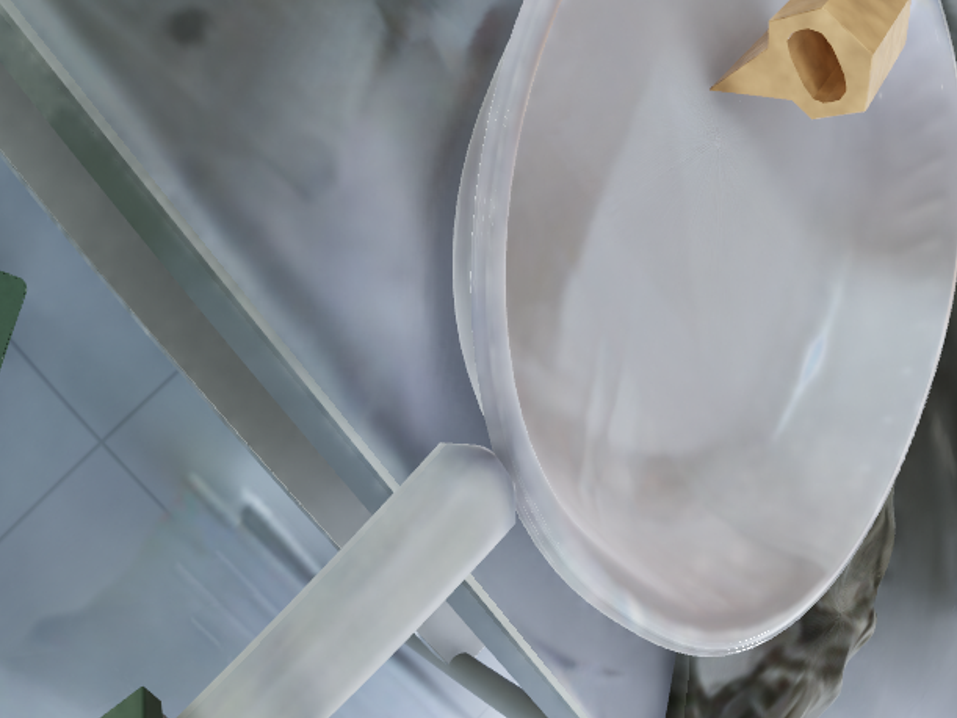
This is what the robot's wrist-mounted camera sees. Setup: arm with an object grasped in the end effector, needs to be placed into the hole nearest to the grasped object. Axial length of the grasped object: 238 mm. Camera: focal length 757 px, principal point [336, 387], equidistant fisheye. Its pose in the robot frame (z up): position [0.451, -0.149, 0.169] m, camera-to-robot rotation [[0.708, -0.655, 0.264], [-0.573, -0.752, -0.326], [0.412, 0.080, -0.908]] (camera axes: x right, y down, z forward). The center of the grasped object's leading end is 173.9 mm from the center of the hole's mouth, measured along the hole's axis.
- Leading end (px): [494, 466]
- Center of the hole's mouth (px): [817, 66]
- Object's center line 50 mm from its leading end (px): [306, 660]
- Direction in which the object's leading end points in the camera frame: [0.70, -0.66, 0.28]
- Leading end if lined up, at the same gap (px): [479, 457]
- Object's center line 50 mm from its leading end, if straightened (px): [304, 659]
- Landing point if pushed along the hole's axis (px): [829, 68]
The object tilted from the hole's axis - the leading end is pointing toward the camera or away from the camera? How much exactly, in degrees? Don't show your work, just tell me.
Away, 1°
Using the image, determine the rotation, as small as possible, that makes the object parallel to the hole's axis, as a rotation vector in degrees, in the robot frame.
[0, -1, 0]
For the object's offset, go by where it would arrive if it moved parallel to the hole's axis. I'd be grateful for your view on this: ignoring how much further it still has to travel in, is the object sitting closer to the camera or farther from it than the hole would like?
closer
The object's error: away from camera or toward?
Toward the camera.
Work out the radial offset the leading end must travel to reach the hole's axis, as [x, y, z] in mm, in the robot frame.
[0.0, 1.7, -3.7]
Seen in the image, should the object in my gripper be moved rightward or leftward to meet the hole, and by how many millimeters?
Leftward, 3 mm
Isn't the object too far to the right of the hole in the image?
Yes
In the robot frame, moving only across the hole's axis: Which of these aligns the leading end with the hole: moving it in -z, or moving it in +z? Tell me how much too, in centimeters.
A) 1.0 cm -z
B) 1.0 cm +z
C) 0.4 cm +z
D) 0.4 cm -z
D
